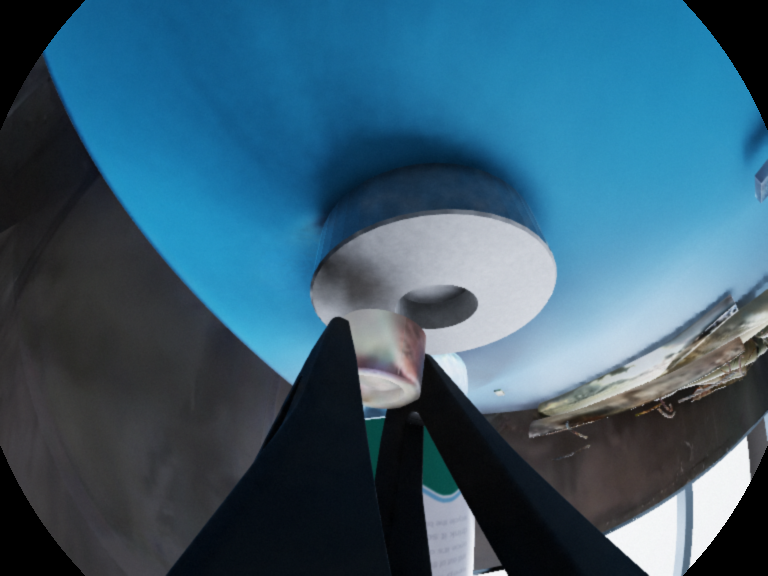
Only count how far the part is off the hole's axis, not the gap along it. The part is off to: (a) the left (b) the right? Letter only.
a
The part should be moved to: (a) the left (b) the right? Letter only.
b
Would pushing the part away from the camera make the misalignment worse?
No
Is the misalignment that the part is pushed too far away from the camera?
No
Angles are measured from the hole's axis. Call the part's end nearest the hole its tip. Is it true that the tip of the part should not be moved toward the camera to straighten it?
No
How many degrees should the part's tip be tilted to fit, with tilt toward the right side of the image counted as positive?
-8°
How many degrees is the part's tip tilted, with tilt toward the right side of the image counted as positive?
8°
